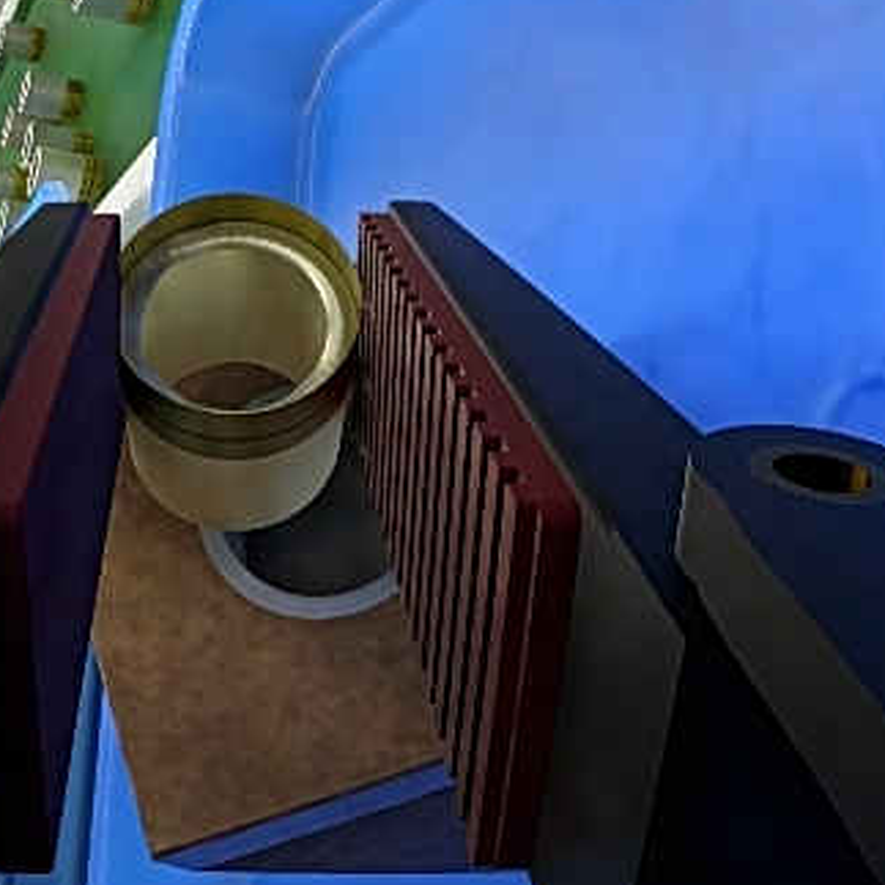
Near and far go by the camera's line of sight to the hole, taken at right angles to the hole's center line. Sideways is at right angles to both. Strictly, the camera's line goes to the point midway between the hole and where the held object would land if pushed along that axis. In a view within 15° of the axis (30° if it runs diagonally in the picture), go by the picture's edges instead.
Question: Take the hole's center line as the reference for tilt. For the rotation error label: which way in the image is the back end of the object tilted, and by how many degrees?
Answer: Right, 12°
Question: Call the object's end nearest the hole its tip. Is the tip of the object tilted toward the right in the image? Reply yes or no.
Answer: no
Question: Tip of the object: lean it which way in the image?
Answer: Right
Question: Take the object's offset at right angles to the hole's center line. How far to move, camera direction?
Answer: 8.6 mm toward the camera.
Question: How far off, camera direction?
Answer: 8.6 mm too far from the camera.
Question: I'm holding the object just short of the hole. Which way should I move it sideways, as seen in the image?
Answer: Right.
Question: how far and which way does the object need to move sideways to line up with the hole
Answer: 5.3 mm right
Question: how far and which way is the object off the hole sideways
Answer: 5.3 mm left
